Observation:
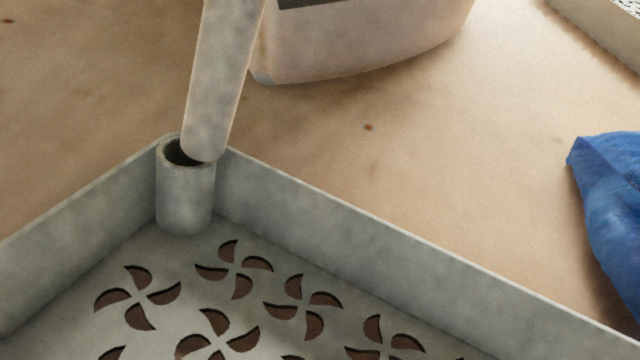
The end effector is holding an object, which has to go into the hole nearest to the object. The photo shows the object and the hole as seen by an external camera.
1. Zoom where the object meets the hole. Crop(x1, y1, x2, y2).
crop(40, 10, 250, 220)
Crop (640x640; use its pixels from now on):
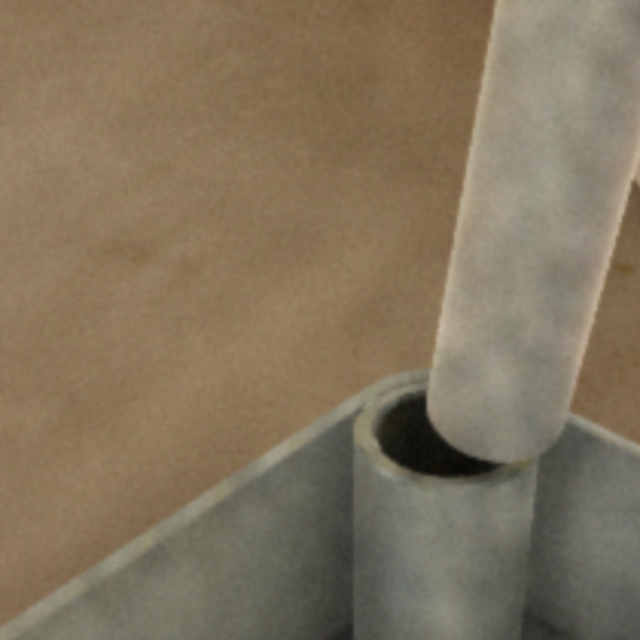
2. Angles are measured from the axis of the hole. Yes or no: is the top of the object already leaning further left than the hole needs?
no
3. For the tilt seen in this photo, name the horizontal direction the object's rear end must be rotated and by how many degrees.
Left, 5°
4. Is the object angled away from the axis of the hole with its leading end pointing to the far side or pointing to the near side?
Far side
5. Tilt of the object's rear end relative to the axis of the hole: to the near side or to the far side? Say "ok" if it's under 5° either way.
Near side
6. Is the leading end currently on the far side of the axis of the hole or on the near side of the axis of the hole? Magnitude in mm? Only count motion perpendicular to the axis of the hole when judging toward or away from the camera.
Far side, 0.7 mm
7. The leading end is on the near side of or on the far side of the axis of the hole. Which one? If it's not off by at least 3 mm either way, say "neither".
neither
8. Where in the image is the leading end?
(495, 411)
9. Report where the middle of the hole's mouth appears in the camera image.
(447, 431)
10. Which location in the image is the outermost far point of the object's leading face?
(499, 361)
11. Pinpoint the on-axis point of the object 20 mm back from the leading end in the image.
(532, 250)
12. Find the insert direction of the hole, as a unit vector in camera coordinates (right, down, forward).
[-0.20, 0.76, 0.62]
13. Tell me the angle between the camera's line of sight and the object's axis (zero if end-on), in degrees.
42°
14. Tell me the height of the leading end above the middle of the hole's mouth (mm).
2.2 mm
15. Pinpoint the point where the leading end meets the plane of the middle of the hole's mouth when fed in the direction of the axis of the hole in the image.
(494, 430)
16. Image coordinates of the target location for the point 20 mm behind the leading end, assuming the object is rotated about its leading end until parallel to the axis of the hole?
(510, 215)
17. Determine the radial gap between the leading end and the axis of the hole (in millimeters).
4.1 mm
